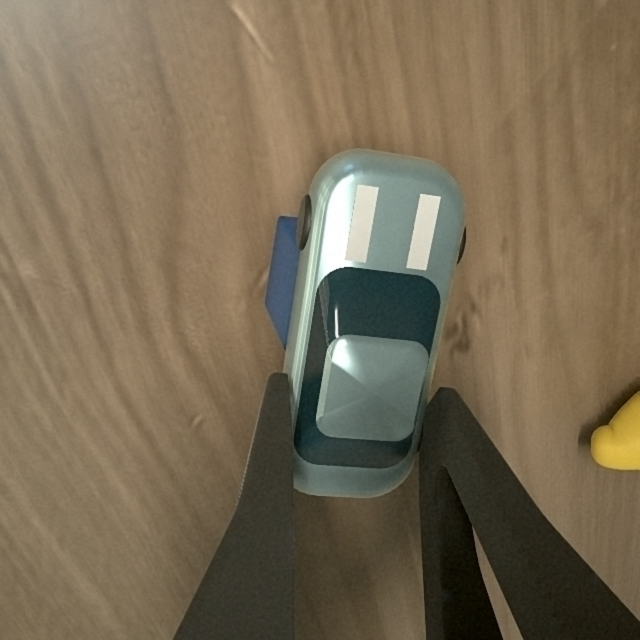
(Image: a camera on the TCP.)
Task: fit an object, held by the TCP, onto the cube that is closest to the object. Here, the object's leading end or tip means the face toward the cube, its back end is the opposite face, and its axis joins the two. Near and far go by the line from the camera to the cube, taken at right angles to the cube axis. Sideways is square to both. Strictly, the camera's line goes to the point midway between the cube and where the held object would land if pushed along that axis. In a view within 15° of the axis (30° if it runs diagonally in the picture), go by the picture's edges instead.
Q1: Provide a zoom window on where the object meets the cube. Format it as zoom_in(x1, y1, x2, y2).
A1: zoom_in(150, 180, 470, 500)
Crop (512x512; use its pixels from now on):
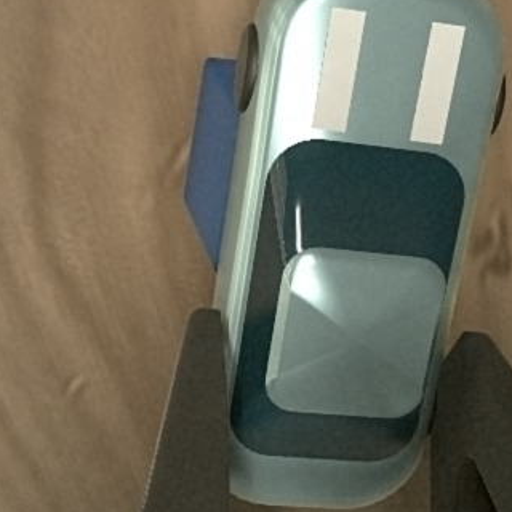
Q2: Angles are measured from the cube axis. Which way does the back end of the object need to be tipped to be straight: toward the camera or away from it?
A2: The back end needs to be tipped away from the camera.
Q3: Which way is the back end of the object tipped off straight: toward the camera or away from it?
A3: The back end is tipped toward the camera.
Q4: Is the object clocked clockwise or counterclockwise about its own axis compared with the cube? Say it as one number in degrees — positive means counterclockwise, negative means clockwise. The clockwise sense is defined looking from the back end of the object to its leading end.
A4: -1
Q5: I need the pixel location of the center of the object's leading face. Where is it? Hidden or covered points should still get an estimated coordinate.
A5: [331, 231]
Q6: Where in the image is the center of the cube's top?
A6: [313, 203]
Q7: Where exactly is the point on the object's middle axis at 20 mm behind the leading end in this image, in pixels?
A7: [366, 281]
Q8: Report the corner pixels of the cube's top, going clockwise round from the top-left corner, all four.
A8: [240, 112], [415, 124], [376, 282], [212, 280]
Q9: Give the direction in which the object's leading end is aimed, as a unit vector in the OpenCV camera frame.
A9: [-0.15, -0.28, 0.95]
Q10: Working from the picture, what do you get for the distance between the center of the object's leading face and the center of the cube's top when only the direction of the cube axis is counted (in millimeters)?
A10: 8.5 mm
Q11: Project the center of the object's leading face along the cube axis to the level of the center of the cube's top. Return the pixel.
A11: [312, 204]
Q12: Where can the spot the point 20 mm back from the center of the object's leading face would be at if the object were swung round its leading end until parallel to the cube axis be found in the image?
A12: [385, 310]
